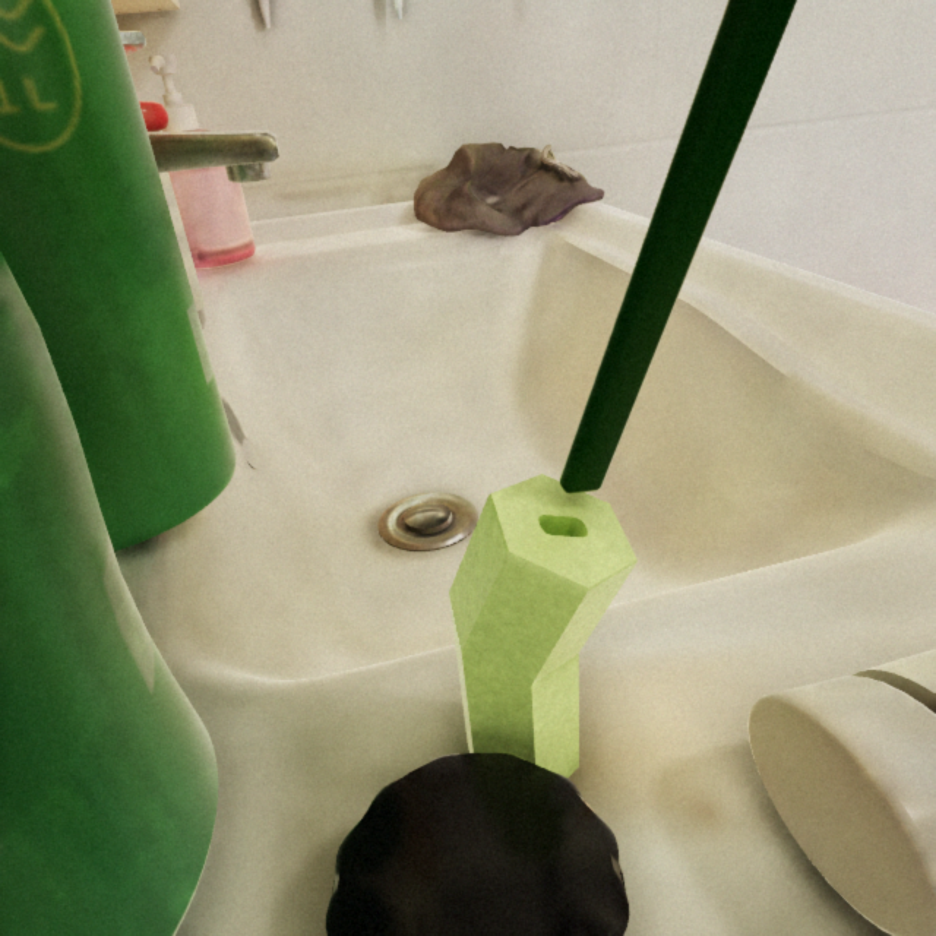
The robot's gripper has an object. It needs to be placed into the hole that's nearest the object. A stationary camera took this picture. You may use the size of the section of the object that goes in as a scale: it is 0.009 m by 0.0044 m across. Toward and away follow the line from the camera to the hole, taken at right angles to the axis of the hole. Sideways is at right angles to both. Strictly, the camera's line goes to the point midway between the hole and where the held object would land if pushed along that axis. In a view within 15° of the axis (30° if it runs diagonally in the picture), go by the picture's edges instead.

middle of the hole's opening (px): (563, 526)
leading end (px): (578, 488)
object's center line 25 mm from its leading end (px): (619, 381)
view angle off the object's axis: 56 deg
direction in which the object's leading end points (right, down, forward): [-0.20, 0.79, 0.58]
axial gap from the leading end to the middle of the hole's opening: 3.2 mm
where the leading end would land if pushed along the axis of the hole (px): (572, 500)
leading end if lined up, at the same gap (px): (569, 514)
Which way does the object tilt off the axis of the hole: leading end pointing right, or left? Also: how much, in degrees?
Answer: right, 5 deg
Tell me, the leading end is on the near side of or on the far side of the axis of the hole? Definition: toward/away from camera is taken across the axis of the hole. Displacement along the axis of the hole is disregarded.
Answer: far side
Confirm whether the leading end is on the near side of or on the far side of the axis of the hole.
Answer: far side
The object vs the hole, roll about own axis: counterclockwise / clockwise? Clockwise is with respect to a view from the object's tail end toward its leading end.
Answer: counterclockwise
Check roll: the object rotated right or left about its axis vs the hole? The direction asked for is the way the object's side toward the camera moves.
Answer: right
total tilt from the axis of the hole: 5 deg
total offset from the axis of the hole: 9.2 mm
